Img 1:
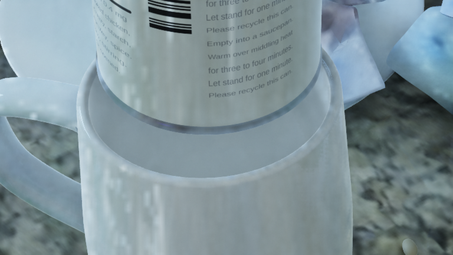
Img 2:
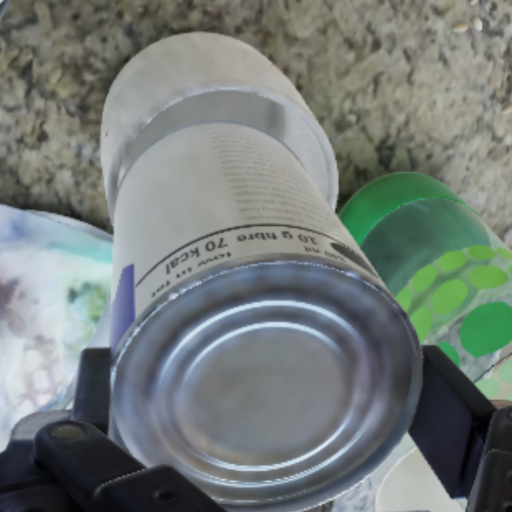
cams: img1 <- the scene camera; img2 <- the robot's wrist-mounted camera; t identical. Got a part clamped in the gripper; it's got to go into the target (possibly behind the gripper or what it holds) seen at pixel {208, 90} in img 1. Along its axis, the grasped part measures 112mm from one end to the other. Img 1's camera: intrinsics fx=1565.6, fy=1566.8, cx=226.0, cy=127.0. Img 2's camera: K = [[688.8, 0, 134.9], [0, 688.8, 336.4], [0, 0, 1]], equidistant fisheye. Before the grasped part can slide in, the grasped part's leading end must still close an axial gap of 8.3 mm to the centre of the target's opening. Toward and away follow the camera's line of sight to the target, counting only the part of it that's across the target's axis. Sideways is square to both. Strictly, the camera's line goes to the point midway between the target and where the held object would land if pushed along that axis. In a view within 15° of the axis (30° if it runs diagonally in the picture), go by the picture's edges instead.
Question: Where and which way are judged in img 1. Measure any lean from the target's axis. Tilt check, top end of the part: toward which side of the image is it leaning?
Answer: Right
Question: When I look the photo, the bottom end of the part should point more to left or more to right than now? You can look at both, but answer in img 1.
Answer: right
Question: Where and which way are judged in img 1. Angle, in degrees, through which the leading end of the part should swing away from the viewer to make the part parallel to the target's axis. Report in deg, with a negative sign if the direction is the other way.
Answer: -1.0
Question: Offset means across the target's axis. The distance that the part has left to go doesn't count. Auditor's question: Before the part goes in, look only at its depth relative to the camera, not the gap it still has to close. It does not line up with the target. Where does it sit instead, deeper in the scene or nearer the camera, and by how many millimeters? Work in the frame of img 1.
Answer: Deeper in the scene, 7 mm
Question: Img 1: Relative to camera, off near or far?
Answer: Far
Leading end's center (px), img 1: (209, 57)
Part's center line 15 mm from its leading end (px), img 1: (207, 22)
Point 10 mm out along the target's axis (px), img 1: (207, 67)
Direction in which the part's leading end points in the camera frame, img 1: [0.02, 0.72, 0.69]
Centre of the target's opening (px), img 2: (225, 195)
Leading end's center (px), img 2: (215, 217)
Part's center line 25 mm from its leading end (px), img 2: (223, 246)
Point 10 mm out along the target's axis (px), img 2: (229, 205)
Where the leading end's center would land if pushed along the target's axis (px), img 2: (212, 209)
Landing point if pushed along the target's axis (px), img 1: (210, 76)
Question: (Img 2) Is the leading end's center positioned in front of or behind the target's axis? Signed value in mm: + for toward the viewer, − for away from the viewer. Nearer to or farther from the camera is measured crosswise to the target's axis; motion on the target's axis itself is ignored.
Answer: -4
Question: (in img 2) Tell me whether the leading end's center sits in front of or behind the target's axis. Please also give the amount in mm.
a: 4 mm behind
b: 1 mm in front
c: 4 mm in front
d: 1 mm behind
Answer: a
